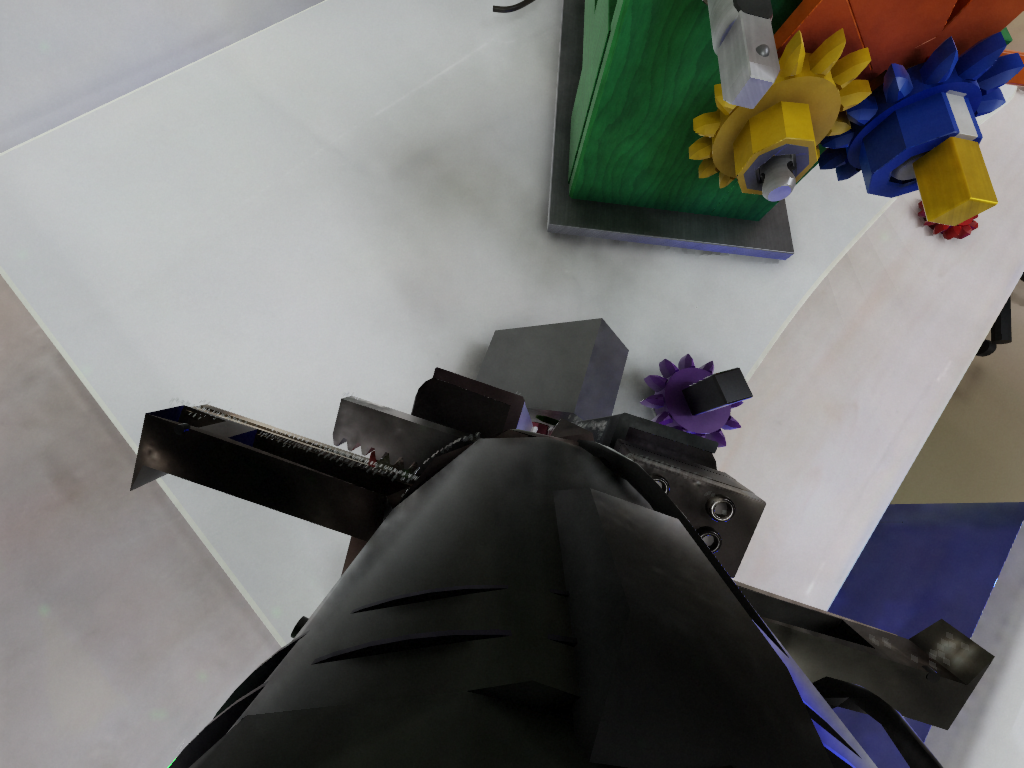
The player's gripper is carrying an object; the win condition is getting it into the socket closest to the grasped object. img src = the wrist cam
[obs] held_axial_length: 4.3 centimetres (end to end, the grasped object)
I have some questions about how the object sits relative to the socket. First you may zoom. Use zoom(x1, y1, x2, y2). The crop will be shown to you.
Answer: zoom(490, 360, 590, 460)
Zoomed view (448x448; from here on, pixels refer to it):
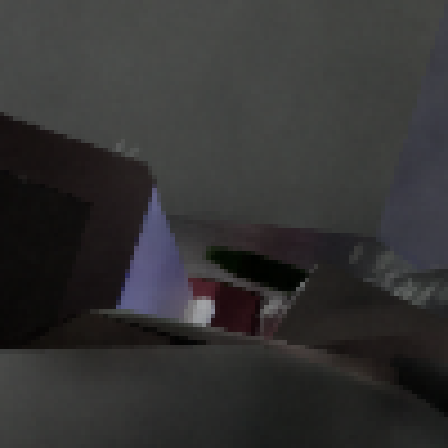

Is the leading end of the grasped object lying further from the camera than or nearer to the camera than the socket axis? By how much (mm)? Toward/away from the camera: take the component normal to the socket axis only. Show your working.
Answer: Leading end at [233, 292], socket at [267, 273]
Gap along the axis ≈ 1.7 mm
Pushed straight in, it lands at [238, 277]
Its miss has a component of 12.8 px further from the camera
Scale that way ≈ 2.16 px/mm
Offset = 12.8 / 2.16 = 5.9 mm
Final answer: 5.9 mm further

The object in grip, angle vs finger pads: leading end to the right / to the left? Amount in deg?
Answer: Hard to tell from this view: probably between 11 degrees left and 20 degrees right. I'd look again from closer, or from another side.

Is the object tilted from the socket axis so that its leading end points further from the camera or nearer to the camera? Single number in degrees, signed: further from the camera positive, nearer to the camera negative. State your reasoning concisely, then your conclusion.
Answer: If it were straight, the object would be seen about 78° from end-on
It's seen about 81° from end-on
Its back end leans 81 - 78 = 3° further from the camera, so its leading end points nearer to the camera
Final answer: -3
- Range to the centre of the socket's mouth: 15.6 cm
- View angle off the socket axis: 77 degrees
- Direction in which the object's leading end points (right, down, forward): [0.31, -0.92, 0.24]
